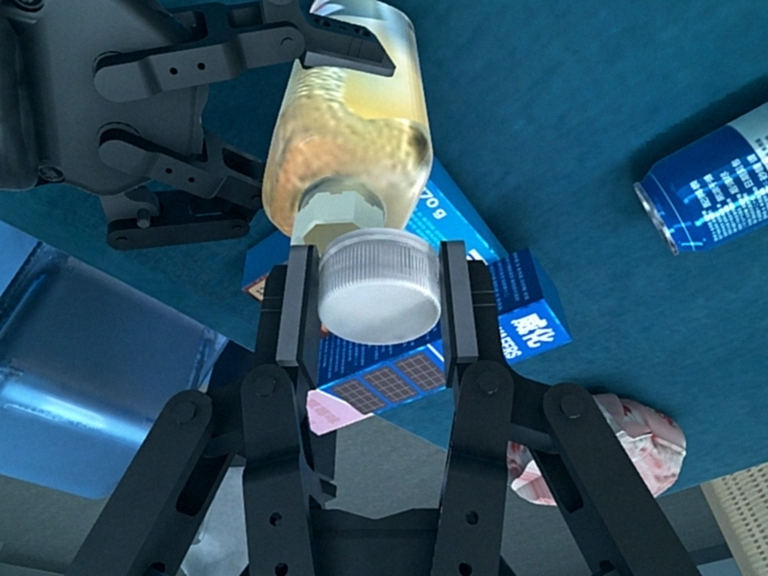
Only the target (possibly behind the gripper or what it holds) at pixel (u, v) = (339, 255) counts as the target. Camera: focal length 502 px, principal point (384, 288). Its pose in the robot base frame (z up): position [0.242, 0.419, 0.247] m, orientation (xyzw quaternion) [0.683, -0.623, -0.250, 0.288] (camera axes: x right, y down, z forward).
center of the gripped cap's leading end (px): (379, 267)
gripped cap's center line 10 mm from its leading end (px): (379, 294)
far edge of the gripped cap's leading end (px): (376, 300)
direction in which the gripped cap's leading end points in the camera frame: [-0.01, -0.82, 0.58]
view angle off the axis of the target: 41°
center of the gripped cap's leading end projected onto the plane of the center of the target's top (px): (379, 251)
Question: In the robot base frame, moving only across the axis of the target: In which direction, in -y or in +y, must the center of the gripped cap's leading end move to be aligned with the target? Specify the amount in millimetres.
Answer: 12 mm +y
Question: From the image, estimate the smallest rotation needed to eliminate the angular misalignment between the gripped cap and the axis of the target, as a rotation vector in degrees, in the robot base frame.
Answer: [0, 10, 0]
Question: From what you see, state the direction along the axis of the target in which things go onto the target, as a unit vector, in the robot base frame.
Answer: [0.00, 0.00, -1.00]
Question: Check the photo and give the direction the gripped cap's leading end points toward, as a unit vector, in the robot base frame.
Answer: [0.17, 0.01, -0.99]
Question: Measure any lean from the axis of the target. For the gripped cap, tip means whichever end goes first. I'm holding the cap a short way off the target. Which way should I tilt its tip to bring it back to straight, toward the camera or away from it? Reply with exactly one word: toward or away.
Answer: away
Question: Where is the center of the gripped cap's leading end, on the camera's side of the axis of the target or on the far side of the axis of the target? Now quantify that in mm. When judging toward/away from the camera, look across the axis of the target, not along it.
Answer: 2 mm to the camera's side
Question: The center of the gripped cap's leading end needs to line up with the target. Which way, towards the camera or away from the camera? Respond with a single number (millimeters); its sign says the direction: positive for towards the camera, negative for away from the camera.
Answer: -2
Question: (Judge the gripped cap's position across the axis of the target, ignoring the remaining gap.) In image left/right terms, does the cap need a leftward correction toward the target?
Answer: Yes
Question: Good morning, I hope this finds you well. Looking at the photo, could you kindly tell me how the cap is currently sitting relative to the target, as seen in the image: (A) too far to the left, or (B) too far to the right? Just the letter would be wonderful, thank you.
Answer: B
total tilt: 10°
